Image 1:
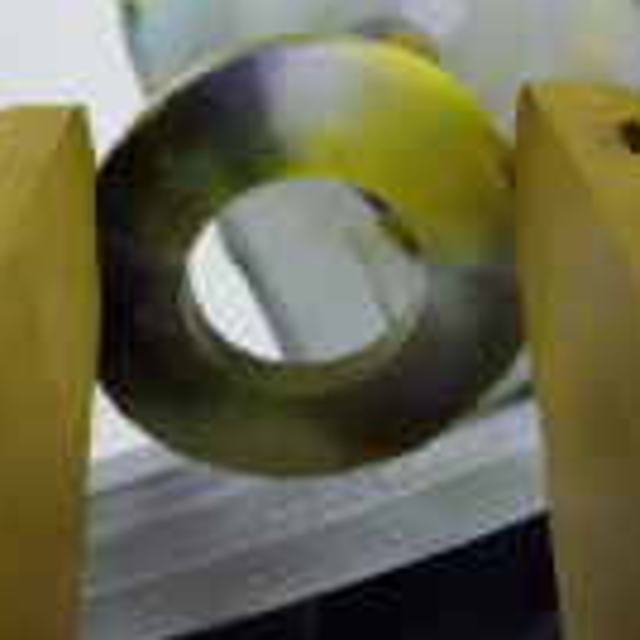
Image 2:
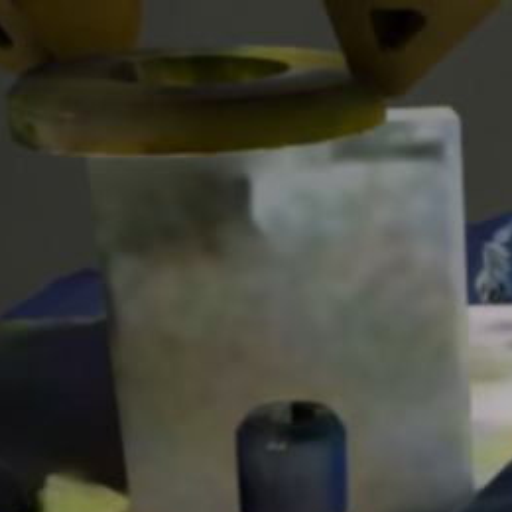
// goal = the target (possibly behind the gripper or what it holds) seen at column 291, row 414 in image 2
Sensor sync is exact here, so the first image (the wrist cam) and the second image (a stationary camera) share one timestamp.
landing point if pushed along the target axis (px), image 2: [214, 399]
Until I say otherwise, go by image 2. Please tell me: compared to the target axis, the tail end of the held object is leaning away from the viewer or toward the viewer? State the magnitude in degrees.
1.8 degrees toward
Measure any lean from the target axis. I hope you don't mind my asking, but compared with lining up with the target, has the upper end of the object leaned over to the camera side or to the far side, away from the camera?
Camera side
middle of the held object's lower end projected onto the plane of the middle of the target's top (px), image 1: [301, 146]
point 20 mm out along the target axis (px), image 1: [419, 245]
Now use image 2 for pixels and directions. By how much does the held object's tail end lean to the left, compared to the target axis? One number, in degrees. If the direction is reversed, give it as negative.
0.5
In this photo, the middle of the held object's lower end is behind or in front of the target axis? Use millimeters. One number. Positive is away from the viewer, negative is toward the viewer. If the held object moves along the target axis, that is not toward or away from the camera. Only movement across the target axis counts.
6.6
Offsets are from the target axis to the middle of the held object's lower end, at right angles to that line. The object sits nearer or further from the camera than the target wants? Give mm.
Further, 6.6 mm.
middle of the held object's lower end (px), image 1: [300, 258]
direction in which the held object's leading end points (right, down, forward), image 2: [0.03, 0.94, 0.34]
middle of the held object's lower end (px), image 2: [199, 126]
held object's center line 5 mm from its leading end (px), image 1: [299, 286]
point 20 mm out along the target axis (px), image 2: [283, 215]
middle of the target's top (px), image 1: [403, 167]
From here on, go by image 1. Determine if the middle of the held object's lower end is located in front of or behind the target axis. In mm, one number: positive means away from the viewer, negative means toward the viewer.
-3.3
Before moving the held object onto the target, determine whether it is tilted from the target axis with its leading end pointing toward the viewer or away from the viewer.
toward
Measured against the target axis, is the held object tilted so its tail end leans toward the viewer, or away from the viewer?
away
